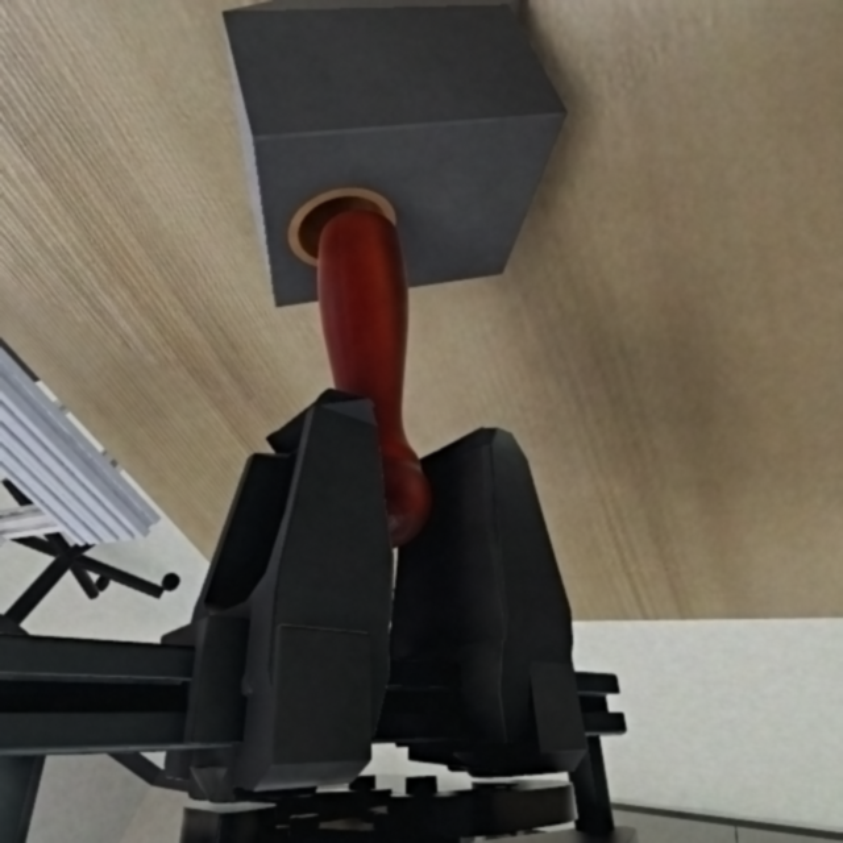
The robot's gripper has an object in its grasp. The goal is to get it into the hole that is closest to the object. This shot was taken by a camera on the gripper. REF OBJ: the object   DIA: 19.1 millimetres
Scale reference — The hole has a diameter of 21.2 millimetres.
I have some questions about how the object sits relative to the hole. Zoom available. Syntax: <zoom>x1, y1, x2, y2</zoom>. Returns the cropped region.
<zoom>190, 100, 520, 430</zoom>
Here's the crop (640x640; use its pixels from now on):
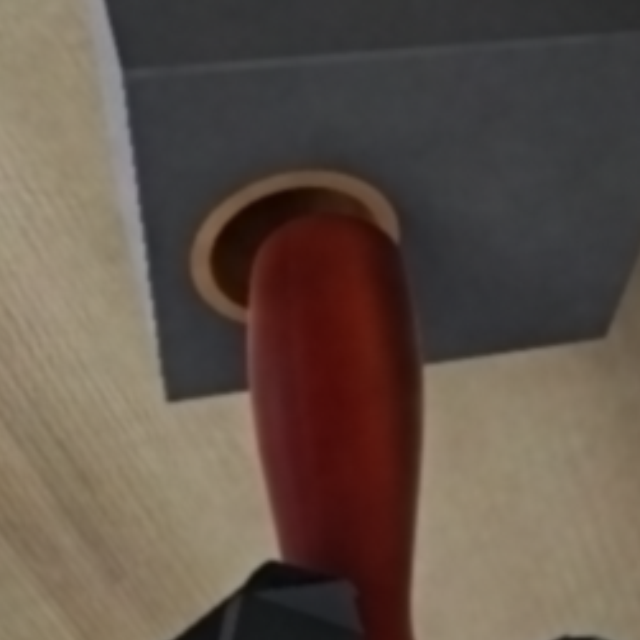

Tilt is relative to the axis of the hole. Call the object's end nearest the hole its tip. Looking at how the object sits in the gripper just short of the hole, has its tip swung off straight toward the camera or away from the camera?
Its tip has swung 9° away from the camera.

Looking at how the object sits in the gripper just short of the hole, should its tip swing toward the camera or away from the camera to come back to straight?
Its tip should swing 9° toward the camera.

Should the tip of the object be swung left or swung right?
It should be swung left.

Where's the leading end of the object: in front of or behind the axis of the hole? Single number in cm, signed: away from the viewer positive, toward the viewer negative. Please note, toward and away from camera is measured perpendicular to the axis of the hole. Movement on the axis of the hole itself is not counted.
-0.36

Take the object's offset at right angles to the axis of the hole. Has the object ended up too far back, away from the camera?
No
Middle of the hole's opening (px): (297, 254)
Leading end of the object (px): (329, 272)
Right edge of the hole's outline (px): (380, 229)
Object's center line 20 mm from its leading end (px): (338, 402)
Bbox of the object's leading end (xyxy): [251, 208, 406, 330]
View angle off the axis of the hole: 48°

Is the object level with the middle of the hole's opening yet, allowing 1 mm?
No
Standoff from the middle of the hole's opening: 0.71 cm
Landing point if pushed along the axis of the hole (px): (315, 226)
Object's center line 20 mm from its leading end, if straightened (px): (373, 412)
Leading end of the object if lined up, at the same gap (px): (310, 300)
